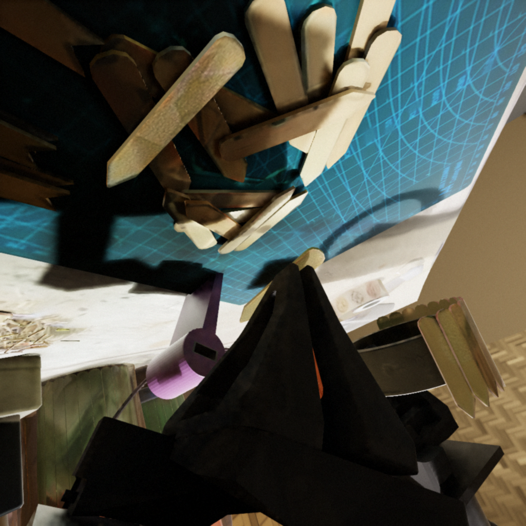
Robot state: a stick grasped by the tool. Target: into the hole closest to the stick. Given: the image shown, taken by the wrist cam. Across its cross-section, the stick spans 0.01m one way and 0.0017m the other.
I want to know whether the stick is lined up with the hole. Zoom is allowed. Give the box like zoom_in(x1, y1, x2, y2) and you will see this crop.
zoom_in(160, 290, 270, 400)
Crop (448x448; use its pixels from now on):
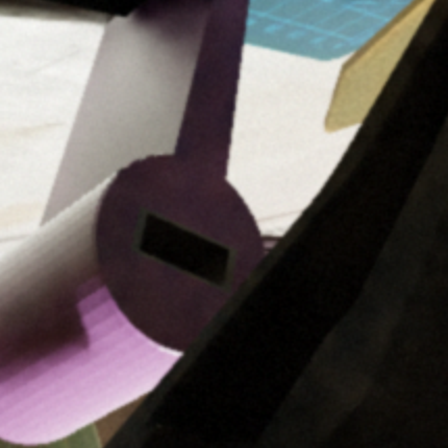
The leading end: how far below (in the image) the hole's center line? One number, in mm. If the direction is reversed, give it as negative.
-3.6
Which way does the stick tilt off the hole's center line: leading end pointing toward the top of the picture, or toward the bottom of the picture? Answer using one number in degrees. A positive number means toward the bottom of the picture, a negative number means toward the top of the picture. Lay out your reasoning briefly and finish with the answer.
Leading end at (326, 127)
10 mm back along its center line: (377, 83)
If it were straight, that would be at (377, 94)
The difference has a component of 9.9 px toward the top of the picture
At about 8.06 px/mm, that's 9.9 / 8.06 = 1.2 mm
Its rear end leans asin(1.2 / 10) = 7° that way, so its leading end points toward the bottom of the picture
=> 7
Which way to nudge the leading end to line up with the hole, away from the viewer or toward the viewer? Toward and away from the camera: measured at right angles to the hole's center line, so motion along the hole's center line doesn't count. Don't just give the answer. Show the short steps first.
Leading end at (326, 127), hole at (185, 250)
Gap along the axis ≈ 30.8 mm
Pushed straight in, it lands at (189, 216)
Its miss has a component of 20.0 px away from the viewer
Scale that way ≈ 5.65 px/mm
Offset = 20.0 / 5.65 = 3.5 mm
=> toward
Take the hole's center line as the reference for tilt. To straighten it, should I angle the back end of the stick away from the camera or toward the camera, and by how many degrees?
Toward the camera, 8 degrees
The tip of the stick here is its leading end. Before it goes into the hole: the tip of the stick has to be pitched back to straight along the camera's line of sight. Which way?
Away from the lens
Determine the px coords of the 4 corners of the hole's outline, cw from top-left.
(147, 212), (229, 250), (223, 287), (139, 250)
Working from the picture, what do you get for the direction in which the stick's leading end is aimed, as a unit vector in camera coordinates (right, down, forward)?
[-0.67, 0.64, 0.38]
